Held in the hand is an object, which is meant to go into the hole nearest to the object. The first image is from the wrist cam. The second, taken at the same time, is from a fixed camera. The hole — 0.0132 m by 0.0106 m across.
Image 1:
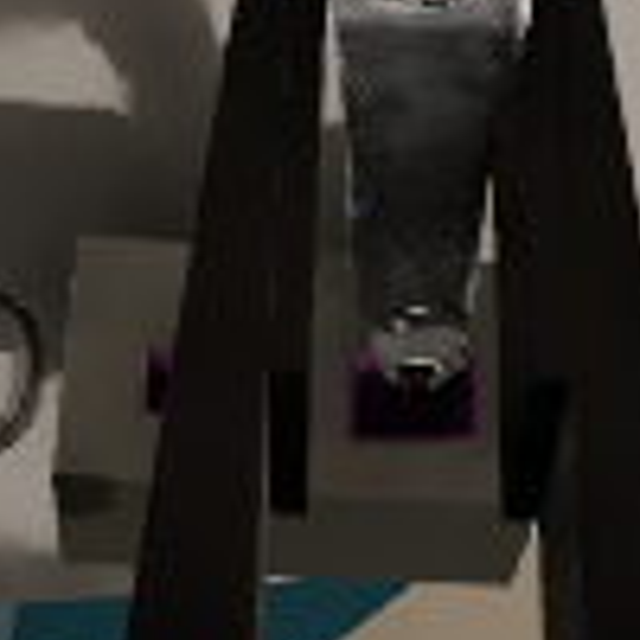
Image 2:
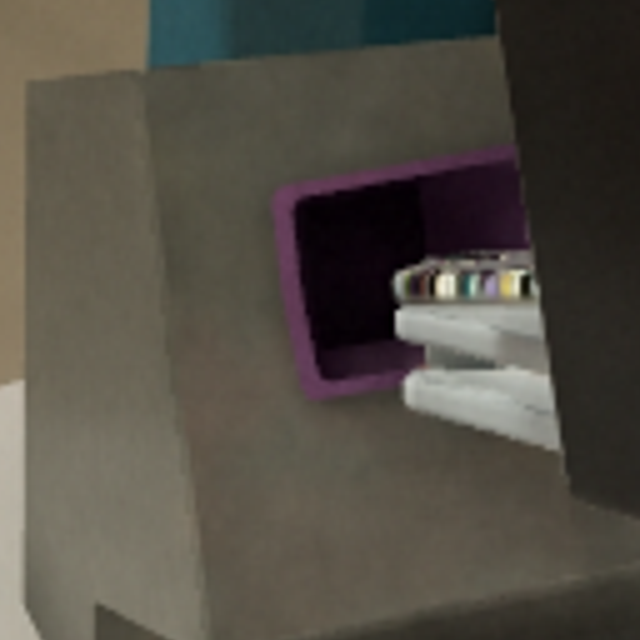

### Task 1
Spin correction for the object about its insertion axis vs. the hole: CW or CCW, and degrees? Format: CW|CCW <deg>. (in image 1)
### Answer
CCW 3

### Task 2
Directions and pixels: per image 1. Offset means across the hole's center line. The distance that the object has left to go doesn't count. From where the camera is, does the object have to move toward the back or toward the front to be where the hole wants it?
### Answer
front

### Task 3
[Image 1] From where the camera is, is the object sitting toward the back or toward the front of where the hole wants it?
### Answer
back

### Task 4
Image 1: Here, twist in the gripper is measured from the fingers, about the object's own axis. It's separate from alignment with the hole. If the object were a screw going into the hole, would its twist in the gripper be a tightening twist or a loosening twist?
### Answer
It would be a tightening twist of 2 degrees.

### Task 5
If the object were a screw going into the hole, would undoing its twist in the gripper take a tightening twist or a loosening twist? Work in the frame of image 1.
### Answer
It would take a loosening twist of 2 degrees.

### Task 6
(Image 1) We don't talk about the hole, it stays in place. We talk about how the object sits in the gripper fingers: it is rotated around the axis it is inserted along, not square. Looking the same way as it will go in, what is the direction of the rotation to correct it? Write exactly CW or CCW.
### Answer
CCW

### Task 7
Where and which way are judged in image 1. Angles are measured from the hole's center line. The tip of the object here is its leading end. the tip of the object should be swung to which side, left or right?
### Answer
left
